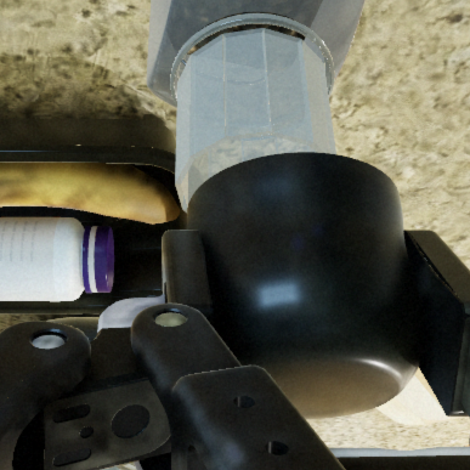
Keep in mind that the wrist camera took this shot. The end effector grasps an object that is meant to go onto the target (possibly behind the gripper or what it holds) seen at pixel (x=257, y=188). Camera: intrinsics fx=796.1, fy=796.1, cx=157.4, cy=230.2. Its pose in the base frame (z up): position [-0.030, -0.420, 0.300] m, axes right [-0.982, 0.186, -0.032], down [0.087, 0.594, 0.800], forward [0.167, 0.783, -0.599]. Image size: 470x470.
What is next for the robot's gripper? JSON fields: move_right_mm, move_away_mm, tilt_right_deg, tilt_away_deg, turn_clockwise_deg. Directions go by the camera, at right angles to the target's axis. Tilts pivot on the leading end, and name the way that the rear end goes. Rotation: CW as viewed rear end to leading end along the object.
{"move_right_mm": -7.5, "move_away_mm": 11.9, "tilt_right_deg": 1, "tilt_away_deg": -7, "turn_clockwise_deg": 0}

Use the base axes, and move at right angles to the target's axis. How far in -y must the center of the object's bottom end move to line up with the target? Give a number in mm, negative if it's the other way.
-11.7

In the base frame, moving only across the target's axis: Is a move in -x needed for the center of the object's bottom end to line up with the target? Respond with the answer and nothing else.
no

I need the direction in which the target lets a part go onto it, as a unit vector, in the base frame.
[0.00, 0.00, -1.00]

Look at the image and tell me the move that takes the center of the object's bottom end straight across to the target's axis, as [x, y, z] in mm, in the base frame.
[7.8, 11.7, 0.0]
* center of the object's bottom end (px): (291, 212)
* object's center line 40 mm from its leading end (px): (304, 387)
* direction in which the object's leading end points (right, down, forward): [0.02, -0.87, 0.49]
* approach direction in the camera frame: [0.03, -0.80, 0.60]
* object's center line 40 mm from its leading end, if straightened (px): (306, 377)
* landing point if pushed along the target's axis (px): (286, 153)
